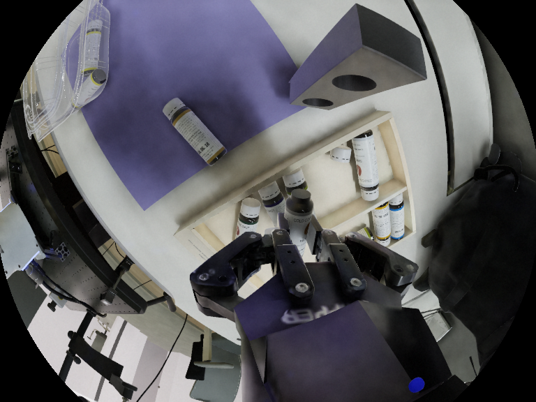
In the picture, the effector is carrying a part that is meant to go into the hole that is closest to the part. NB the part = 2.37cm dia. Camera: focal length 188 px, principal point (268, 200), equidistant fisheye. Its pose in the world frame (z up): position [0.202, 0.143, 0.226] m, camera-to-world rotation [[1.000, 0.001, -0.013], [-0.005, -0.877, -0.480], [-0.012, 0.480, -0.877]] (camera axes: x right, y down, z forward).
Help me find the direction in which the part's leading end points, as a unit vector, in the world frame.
[0.04, 1.00, 0.06]

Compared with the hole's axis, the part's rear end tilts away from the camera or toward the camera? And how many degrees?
away, 16°

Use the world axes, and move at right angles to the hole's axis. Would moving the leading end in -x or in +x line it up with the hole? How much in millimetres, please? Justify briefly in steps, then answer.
Move right ≈ 8.4 mm, along [0.98, 0.00, 0.21]
Move away from the camera ≈ 2.0 mm, along [0.21, -0.24, -0.95]
x: 8.4 × 0.98 + 2.0 × 0.21 = 8.7 mm
=> +x, 8.7 mm

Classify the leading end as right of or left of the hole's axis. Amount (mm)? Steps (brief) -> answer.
Leading end at (301, 193), hole at (317, 102)
Gap along the axis ≈ 73.4 mm
Pushed straight in, it lands at (307, 101)
Its miss has a component of 10.8 px left
Scale that way ≈ 1.28 px/mm
Offset = 10.8 / 1.28 = 8.4 mm
=> left, 8.4 mm

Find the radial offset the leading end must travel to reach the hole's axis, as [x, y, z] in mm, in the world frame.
[8.6, -0.5, -0.1]
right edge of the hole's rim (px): (333, 104)
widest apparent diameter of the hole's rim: 31 px
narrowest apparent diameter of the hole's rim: 8 px
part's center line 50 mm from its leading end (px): (294, 239)
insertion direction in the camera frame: [0.05, -0.96, -0.27]
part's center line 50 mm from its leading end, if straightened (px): (295, 248)
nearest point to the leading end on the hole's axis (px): (311, 193)
